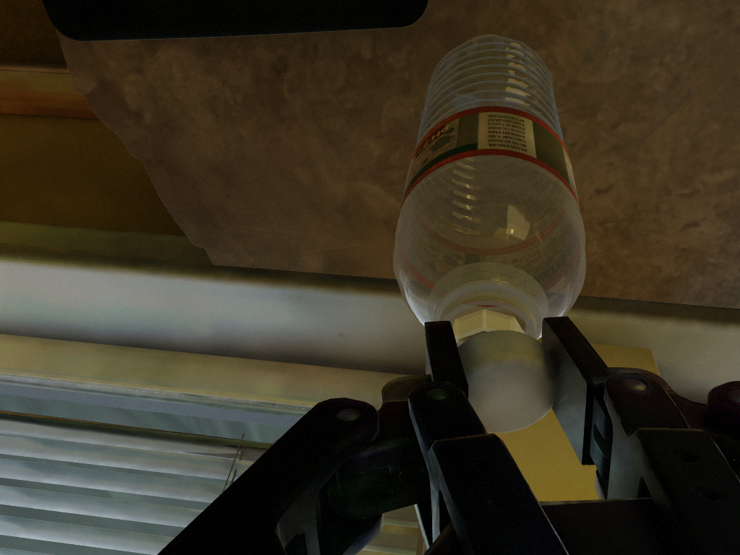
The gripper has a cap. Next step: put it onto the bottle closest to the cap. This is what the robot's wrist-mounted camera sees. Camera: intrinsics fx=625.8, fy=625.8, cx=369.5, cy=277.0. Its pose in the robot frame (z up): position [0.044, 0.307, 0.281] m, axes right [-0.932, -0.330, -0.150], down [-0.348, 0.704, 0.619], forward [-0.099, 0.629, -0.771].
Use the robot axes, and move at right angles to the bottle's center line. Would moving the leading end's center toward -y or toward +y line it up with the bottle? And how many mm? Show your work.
Move to the right ≈ -2.9 mm, along [-0.90, -0.44, 0.00]
Move further from the camera ≈ 0.5 mm, along [-0.44, 0.90, 0.00]
y: -2.9 × -0.44 + 0.5 × 0.9 = 1.7 mm
=> +y, 1.7 mm

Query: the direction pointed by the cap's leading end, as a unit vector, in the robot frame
[0.10, 0.15, -0.98]

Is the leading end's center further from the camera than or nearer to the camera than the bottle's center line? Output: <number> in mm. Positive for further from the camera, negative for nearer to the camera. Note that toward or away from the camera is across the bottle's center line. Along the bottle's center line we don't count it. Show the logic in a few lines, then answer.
Leading end at [497, 370], bottle at [486, 357]
Gap along the axis ≈ 5.5 mm
Pushed straight on, it lands at [497, 356]
Its miss has a component of 1.3 px nearer to the camera
Scale that way ≈ 2.54 px/mm
Offset = 1.3 / 2.54 = 0.5 mm
=> -0.5

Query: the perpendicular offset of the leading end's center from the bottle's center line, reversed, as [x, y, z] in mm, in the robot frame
[2.4, 1.7, 0.0]

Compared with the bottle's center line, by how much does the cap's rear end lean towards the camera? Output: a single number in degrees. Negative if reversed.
5

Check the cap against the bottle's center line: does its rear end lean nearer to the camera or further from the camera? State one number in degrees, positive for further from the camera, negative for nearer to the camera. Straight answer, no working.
-5

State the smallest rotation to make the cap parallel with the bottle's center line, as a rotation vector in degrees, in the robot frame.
[-9, 6, 0]

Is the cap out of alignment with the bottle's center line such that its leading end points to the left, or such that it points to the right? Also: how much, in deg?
Left, 9 deg
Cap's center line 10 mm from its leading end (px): [503, 396]
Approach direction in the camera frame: [0.15, -0.62, 0.77]
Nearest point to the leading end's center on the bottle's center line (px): [486, 371]
